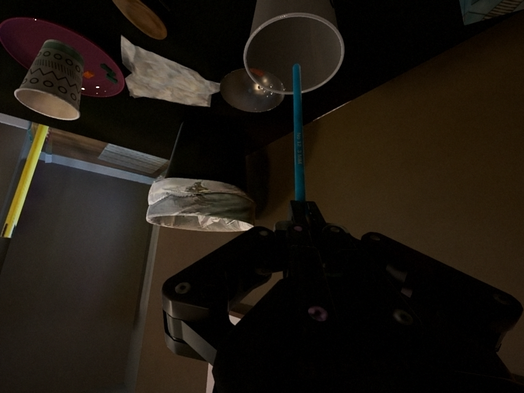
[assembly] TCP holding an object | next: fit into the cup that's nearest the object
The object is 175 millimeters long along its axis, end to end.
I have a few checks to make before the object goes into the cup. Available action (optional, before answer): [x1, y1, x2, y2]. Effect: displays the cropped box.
[210, 0, 410, 200]
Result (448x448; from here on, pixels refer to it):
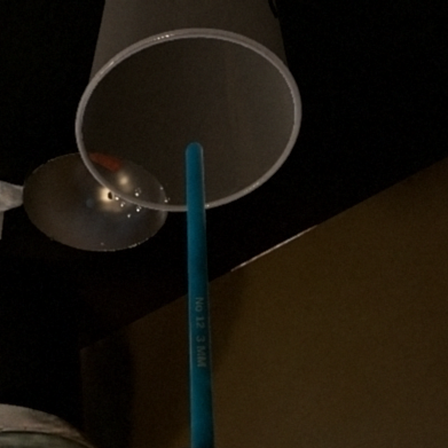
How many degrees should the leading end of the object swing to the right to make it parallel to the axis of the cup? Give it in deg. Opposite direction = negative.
1
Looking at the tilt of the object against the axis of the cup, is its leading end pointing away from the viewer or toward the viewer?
Away
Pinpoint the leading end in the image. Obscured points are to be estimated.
[194, 149]
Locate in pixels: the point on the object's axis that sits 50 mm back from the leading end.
[196, 230]
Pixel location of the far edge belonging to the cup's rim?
[185, 209]
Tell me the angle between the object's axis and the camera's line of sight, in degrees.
35°
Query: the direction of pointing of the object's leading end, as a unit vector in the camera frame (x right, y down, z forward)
[0.05, -0.89, 0.46]
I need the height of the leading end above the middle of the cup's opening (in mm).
5.8 mm
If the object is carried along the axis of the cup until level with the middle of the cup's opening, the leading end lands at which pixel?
[194, 138]
